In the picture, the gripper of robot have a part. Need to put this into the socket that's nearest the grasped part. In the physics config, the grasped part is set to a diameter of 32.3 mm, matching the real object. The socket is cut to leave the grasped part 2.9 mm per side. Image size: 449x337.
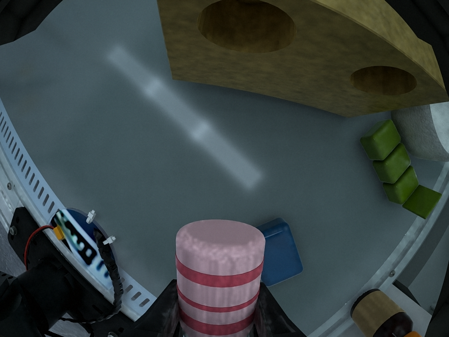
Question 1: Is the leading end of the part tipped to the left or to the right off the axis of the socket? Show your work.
Leading end at [221, 230]
50 mm back along its center line: [216, 328]
If it were straight, that would be at [207, 329]
The difference has a component of 8.6 px to the right
At about 2.24 px/mm, that's 8.6 / 2.24 = 3.8 mm
Its tail end leans asin(3.8 / 50) = 4° that way, so its leading end points to the left
Answer: left
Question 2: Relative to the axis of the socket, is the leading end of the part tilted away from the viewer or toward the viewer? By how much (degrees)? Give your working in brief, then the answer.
If it were straight, the part would be seen about 110° from end-on
It's seen about 111° from end-on
Its tail end leans 111 - 110 = 1° away from the viewer, so its leading end points toward the viewer
Answer: toward, 1 degree
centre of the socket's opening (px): [246, 30]
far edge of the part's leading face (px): [222, 218]
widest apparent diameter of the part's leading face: 88 px
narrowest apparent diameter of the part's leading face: 32 px
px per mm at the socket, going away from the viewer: 1.4
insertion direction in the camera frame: [0.13, -0.99, -0.05]
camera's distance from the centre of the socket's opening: 8.8 cm
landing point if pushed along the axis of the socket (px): [246, 30]
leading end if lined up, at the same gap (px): [220, 230]
